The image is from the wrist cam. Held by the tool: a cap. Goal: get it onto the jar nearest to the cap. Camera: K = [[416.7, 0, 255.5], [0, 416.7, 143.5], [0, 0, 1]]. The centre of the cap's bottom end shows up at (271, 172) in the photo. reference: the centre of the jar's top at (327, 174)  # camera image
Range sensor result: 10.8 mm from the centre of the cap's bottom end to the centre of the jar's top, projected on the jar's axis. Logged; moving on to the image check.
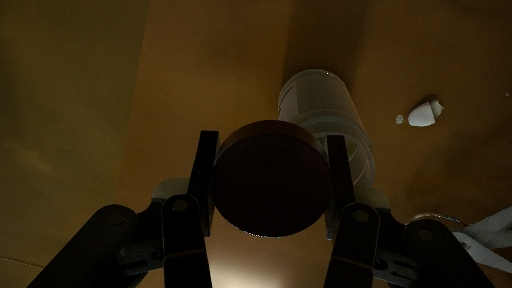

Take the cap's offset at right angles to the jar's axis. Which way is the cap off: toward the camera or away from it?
Toward the camera, 9 mm.
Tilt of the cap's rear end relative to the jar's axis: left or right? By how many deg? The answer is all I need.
right, 1°
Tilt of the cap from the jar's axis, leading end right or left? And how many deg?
left, 1°
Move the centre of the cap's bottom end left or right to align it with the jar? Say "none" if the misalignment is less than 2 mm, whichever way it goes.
right
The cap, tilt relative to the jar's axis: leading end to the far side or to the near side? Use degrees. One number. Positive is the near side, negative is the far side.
1
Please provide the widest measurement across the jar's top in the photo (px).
95 px
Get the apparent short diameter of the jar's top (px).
80 px
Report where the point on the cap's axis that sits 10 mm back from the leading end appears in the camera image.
(271, 186)
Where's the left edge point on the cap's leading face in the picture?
(214, 176)
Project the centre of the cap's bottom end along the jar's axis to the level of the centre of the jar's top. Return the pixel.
(272, 159)
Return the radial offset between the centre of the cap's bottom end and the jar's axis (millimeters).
24 mm
